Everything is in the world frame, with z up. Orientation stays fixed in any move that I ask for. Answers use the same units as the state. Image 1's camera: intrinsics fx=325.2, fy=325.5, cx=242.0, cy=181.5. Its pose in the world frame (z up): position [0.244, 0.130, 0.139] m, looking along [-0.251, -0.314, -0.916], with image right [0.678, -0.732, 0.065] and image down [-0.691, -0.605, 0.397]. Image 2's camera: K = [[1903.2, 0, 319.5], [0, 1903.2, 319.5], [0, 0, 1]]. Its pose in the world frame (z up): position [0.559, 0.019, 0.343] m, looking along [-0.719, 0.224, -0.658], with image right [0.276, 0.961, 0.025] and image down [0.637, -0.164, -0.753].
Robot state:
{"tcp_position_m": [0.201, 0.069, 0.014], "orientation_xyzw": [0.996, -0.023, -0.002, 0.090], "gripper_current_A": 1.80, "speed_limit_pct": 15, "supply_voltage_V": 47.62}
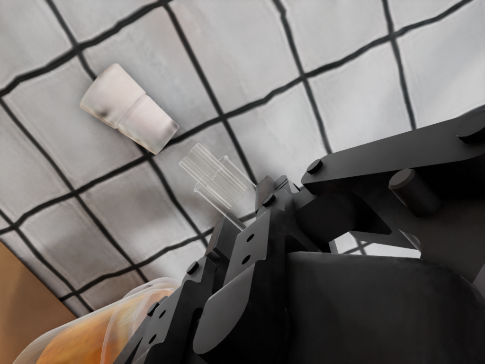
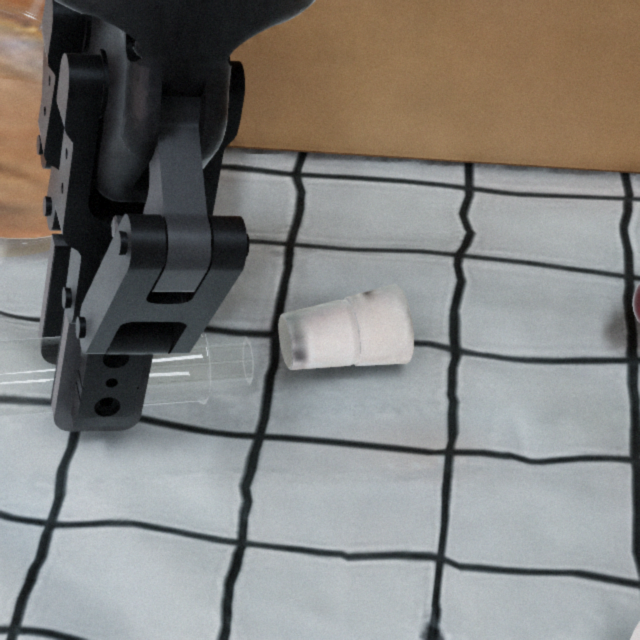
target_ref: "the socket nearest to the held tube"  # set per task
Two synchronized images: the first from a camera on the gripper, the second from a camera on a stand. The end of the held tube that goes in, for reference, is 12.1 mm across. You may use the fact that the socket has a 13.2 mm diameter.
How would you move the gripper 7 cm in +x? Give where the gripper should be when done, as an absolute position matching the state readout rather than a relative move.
[0.271, 0.069, 0.014]

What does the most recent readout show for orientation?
[0.996, -0.023, -0.002, 0.090]
